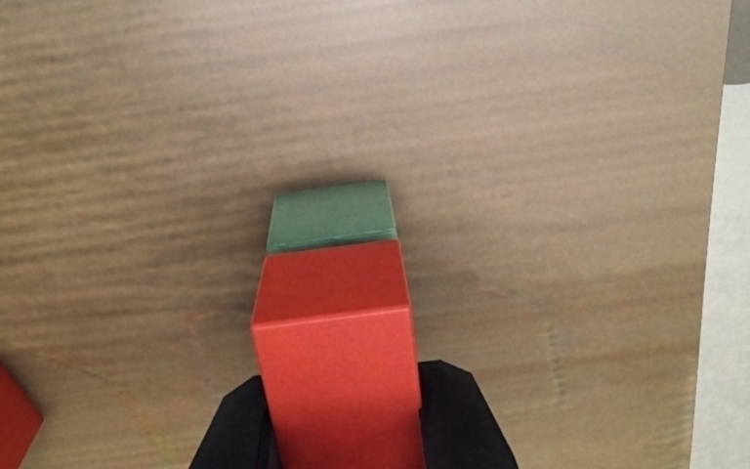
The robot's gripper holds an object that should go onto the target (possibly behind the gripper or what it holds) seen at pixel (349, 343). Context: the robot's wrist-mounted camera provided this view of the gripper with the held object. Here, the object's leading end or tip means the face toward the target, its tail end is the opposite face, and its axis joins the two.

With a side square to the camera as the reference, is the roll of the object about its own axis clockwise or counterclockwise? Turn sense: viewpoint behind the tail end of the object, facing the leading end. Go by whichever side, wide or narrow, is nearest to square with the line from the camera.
Counterclockwise
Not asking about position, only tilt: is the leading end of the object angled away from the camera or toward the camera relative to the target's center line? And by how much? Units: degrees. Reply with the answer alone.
Away, 2 degrees
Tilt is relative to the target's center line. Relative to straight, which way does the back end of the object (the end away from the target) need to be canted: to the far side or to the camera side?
Far side
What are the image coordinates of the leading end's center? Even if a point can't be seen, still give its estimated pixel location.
[349, 357]
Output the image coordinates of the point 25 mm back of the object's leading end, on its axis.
[351, 427]
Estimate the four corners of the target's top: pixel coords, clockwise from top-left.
[263, 246], [397, 227], [421, 427], [307, 442]
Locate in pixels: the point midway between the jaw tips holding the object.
[352, 409]
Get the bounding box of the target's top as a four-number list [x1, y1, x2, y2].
[263, 227, 421, 442]
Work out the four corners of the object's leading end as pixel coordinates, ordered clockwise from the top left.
[264, 254], [398, 237], [422, 447], [307, 461]
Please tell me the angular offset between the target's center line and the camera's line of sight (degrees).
36 degrees
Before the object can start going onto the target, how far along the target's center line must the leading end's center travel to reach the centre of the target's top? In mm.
5.7 mm
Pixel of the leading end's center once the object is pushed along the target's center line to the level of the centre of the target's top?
[348, 343]
